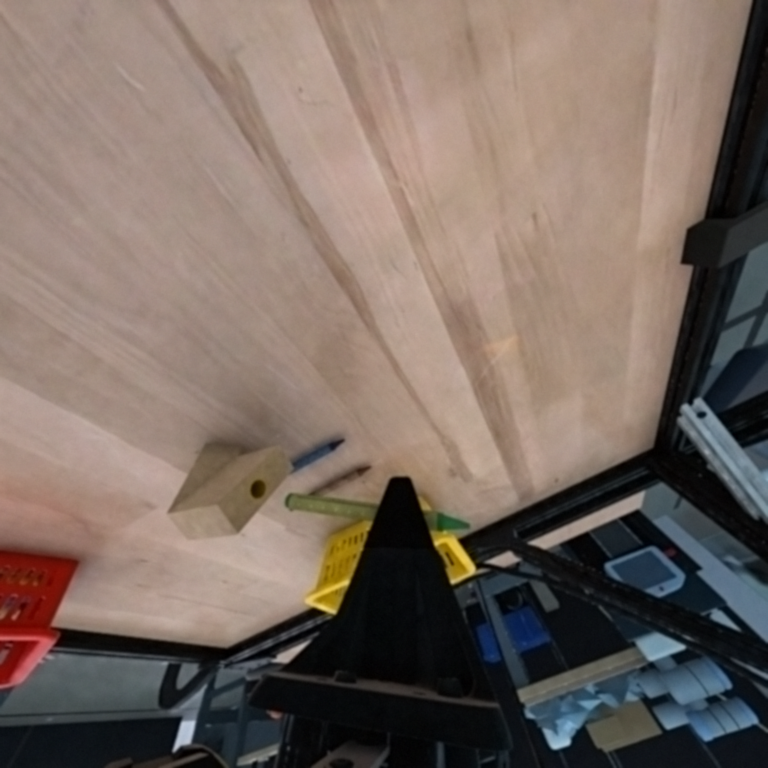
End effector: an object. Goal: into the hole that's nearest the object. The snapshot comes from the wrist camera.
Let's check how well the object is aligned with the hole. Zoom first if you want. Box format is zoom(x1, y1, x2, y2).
zoom(180, 410, 340, 570)
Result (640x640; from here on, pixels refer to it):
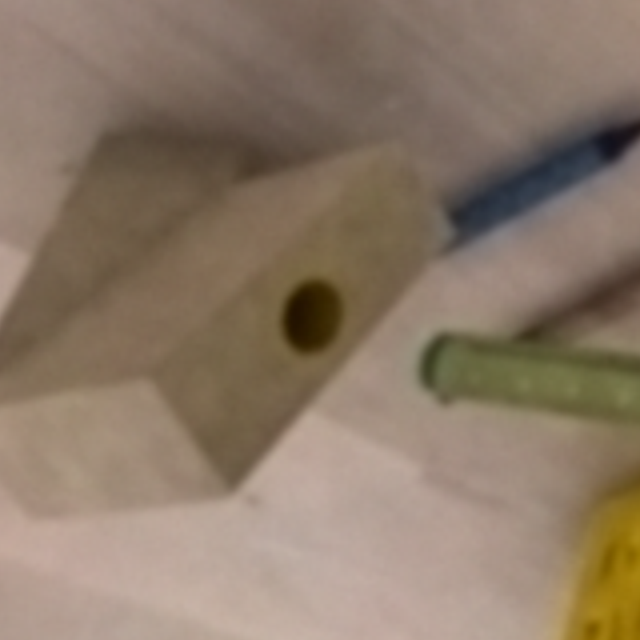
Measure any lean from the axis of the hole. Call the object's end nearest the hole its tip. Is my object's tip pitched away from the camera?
No.
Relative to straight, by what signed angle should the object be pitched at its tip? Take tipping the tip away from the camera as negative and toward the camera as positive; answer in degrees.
-9°
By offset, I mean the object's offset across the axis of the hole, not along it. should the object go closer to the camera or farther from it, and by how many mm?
farther from the camera, 4.7 mm
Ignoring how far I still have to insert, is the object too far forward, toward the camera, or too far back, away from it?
It's too far forward.
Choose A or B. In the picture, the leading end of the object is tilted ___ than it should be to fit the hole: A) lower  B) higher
B
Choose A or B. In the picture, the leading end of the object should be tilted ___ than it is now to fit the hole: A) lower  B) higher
A
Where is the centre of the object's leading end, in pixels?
x=435, y=361
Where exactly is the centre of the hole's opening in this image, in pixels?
x=313, y=316
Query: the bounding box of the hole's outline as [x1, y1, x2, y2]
[281, 278, 343, 355]
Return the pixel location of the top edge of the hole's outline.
x=313, y=278
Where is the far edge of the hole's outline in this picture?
x=343, y=311
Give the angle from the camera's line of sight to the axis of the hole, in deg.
39 degrees
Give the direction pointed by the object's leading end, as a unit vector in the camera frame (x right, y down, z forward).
[-0.96, 0.02, 0.29]
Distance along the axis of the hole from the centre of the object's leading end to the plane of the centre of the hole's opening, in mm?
29.1 mm
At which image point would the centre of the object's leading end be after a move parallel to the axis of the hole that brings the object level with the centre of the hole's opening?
x=285, y=386
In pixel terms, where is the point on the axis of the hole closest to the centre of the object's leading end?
x=458, y=287
